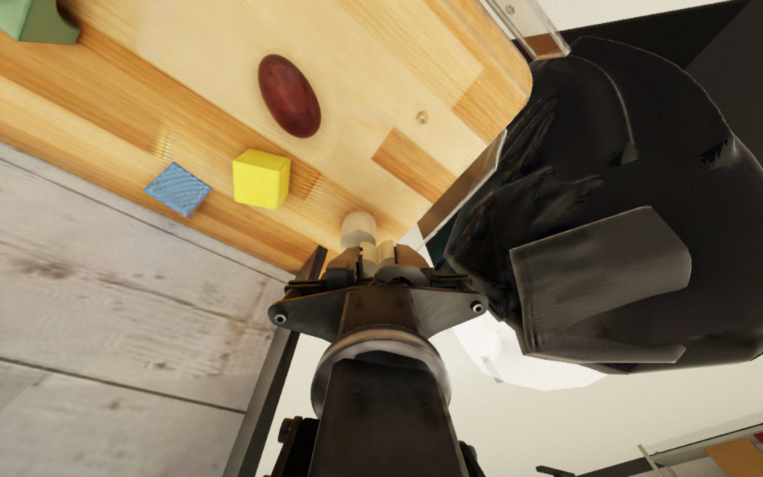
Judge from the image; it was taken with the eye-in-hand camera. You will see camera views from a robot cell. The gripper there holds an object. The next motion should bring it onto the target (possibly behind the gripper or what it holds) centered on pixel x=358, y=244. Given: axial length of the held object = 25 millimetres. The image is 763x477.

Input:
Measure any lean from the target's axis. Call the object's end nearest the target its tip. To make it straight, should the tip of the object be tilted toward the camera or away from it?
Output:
The tip should be tilted 9.5° toward the camera.

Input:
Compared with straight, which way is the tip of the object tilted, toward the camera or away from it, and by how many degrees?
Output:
Away from the camera, 9.5°

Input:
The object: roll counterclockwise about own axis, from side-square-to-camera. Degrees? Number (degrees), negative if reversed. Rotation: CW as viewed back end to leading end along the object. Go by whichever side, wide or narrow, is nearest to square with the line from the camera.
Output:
+2.3
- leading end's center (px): [377, 255]
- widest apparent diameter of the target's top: 37 px
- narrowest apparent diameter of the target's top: 29 px
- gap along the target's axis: 14 mm
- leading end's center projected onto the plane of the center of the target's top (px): [377, 244]
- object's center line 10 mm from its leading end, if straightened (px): [378, 264]
